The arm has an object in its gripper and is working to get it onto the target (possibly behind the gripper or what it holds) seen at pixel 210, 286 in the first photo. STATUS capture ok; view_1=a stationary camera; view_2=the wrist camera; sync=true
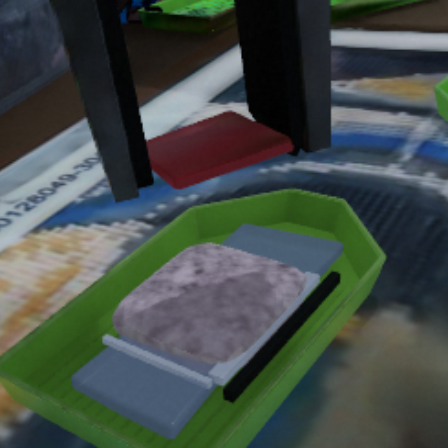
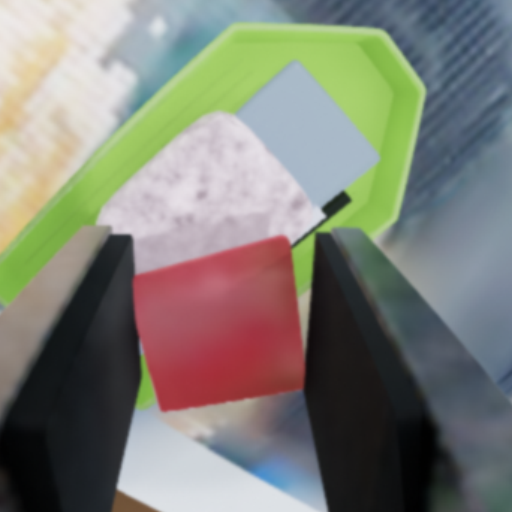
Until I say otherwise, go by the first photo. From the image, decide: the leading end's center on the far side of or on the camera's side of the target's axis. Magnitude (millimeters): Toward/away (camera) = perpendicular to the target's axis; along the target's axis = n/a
Camera's side, 2.0 mm
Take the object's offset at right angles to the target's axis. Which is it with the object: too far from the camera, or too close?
Too close to the camera, 2.0 mm.
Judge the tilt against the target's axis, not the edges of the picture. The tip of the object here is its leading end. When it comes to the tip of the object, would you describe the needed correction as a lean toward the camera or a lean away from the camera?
Away
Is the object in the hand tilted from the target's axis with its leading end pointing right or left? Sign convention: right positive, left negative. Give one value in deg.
+5
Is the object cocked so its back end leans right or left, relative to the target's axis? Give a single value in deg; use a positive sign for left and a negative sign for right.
+5
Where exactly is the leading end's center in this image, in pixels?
[207, 152]
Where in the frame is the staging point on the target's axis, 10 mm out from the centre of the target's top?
[207, 245]
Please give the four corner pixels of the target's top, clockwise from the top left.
[108, 306], [197, 235], [310, 267], [226, 353]
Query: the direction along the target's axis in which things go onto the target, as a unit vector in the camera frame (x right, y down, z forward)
[0.13, 0.83, 0.55]
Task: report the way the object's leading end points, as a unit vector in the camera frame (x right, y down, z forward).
[0.21, 0.85, 0.48]
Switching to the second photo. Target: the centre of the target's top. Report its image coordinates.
[205, 226]
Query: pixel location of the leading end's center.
[219, 326]
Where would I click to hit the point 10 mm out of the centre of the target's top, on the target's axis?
[208, 249]
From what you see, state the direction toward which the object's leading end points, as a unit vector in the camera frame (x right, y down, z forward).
[-0.01, -0.39, 0.92]
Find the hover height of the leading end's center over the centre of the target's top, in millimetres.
30.6 mm
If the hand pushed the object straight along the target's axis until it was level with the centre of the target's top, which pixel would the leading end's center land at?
[207, 236]
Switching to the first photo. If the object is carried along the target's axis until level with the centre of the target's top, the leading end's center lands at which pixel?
[214, 292]
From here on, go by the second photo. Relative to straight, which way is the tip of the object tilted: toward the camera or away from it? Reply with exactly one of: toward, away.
away
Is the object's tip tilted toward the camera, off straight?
No.
